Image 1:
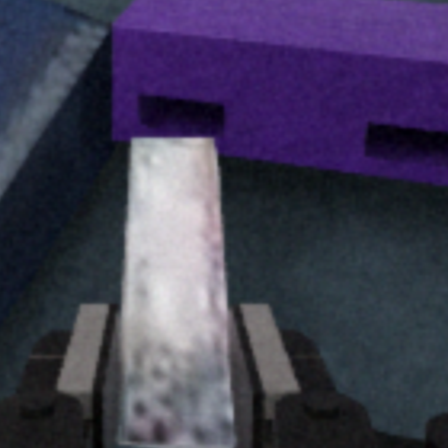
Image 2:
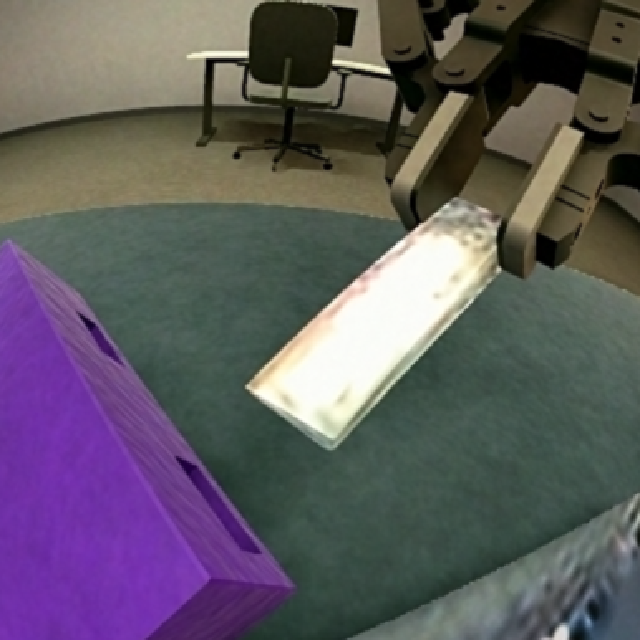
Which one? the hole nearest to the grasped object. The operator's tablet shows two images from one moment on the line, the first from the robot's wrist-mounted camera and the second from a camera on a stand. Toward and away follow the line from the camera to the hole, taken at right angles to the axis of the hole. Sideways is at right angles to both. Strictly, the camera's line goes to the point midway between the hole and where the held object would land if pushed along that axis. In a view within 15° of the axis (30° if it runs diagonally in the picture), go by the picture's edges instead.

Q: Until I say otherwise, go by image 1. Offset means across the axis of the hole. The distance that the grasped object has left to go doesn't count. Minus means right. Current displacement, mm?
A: -2.2 mm
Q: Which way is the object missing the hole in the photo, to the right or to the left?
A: It's missing it to the right.
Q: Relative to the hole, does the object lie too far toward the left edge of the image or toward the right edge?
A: It lies too far toward the right edge.
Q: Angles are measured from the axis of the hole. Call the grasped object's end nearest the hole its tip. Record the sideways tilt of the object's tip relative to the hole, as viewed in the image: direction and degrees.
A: Left, 18°
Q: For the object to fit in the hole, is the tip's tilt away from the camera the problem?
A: No
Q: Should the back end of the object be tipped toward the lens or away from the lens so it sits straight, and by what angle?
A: Toward the lens, 7°
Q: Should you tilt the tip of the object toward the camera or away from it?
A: away
